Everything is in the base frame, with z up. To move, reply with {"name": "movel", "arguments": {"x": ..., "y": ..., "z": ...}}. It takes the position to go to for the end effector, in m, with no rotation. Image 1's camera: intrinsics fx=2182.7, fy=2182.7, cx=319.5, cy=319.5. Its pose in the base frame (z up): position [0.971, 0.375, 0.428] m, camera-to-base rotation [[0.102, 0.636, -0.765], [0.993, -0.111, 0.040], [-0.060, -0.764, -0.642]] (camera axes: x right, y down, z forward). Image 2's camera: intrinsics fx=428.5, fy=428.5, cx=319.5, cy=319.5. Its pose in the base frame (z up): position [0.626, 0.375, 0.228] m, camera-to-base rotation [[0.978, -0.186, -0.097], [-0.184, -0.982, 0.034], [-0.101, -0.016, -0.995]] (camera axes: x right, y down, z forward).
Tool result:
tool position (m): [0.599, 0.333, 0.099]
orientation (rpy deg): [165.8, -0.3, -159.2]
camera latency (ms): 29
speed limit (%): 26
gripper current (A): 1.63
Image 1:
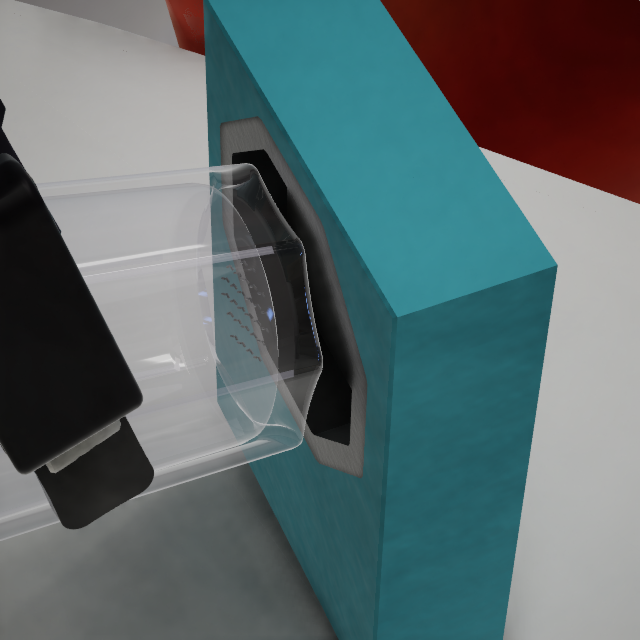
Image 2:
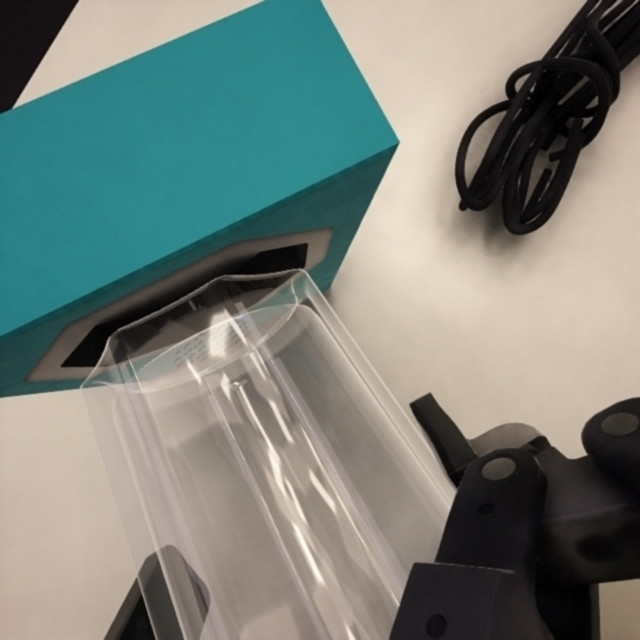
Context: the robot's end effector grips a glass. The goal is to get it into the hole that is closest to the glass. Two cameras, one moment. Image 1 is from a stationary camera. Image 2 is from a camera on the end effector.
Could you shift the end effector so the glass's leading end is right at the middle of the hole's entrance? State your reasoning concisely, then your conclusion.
Now at [0.599, 0.333, 0.099]
Move by [-0.001, 0.008, 0.001]
x: 0.599 - 0.001 = 0.598
y: 0.333 + 0.008 = 0.341
z: 0.099 + 0.001 = 0.100
So: {"name": "movel", "arguments": {"x": 0.598, "y": 0.341, "z": 0.100}}
